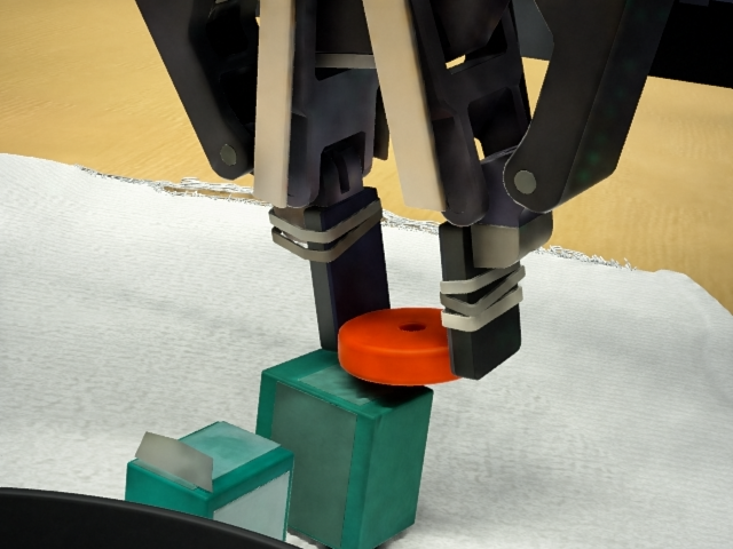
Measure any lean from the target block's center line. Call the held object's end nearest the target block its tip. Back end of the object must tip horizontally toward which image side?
Right

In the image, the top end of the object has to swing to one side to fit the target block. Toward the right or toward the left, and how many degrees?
Toward the right, 8°

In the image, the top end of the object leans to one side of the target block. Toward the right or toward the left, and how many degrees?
Toward the left, 8°

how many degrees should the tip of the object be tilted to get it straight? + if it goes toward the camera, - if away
-3°

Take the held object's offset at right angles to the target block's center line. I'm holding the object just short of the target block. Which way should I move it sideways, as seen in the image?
Left.

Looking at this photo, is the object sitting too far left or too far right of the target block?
It's sitting too far right.

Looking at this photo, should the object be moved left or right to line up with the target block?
It should be moved left.
